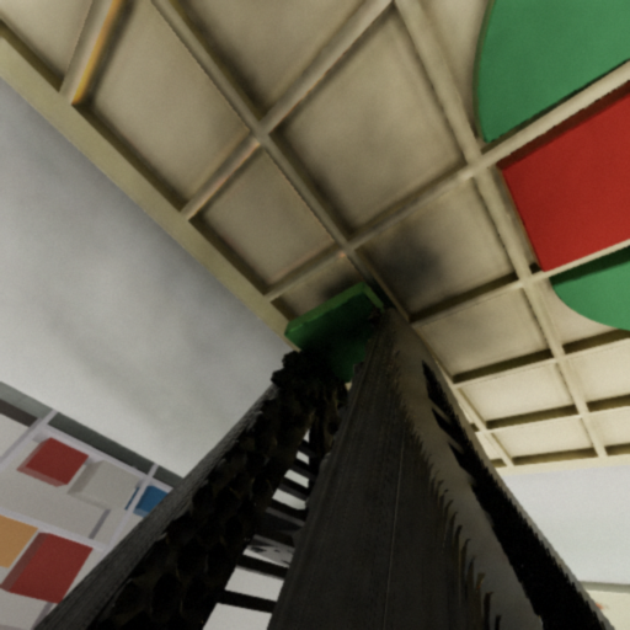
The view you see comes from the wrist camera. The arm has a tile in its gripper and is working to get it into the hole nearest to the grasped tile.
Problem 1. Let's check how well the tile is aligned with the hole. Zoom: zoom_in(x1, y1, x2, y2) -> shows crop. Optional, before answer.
zoom_in(190, 150, 520, 480)
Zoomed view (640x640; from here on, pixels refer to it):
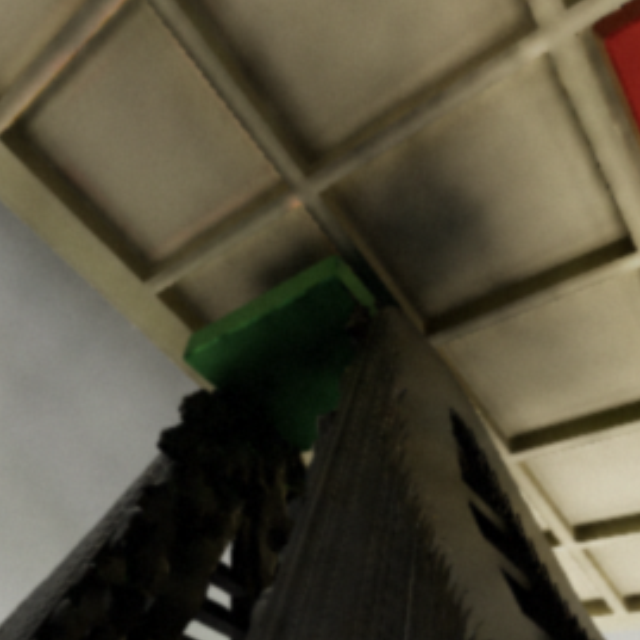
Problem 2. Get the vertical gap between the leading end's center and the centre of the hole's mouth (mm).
4.9 mm
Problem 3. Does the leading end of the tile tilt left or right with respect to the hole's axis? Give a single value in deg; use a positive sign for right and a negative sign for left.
-1
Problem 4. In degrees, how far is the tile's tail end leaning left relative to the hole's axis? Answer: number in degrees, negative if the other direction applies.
-1
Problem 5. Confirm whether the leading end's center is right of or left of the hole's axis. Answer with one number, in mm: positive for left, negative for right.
-5.6
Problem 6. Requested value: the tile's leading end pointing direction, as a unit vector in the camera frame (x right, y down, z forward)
[0.16, -0.66, 0.73]
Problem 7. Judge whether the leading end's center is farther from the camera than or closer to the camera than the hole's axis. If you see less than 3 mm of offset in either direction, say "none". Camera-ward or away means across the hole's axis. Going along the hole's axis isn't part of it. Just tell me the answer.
none
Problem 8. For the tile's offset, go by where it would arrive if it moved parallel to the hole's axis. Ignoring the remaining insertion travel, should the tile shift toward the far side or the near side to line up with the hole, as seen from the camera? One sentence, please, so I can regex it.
It should shift toward the near side.
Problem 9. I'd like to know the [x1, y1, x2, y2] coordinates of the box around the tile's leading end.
[187, 251, 442, 433]
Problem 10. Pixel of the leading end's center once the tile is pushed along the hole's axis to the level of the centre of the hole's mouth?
(316, 333)
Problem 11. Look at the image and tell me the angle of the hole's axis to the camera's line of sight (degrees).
41°
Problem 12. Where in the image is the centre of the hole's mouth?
(280, 319)
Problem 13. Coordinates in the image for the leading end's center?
(313, 356)
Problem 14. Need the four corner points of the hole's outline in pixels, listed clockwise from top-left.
(152, 293), (301, 202), (411, 345), (264, 403)
